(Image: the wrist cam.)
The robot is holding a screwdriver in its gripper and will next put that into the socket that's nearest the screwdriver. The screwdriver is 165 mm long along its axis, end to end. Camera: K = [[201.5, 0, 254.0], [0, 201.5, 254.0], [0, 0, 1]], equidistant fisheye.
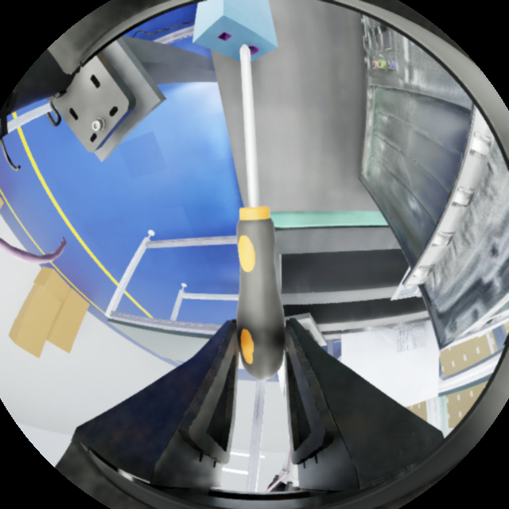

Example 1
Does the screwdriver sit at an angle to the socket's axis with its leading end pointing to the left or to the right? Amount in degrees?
0°

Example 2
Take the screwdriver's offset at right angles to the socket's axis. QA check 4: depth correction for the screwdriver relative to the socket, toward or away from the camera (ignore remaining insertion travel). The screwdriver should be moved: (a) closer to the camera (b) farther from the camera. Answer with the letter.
b

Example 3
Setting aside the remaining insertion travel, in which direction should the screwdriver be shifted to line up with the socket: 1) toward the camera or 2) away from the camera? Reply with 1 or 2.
2

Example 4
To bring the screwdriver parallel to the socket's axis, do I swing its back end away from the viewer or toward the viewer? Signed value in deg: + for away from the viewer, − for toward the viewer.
-1

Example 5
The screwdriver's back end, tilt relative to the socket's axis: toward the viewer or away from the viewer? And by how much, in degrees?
away, 1°

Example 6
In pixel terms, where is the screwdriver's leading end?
(244, 45)

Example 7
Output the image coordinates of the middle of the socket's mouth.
(251, 50)

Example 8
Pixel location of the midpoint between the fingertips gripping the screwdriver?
(261, 329)

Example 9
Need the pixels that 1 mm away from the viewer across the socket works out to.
1.2

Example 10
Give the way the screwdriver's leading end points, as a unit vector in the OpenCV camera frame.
[-0.06, -0.97, -0.25]

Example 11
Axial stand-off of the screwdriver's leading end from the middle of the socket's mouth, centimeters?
0.0 cm

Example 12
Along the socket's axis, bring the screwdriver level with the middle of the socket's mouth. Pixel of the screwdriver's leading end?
(244, 44)
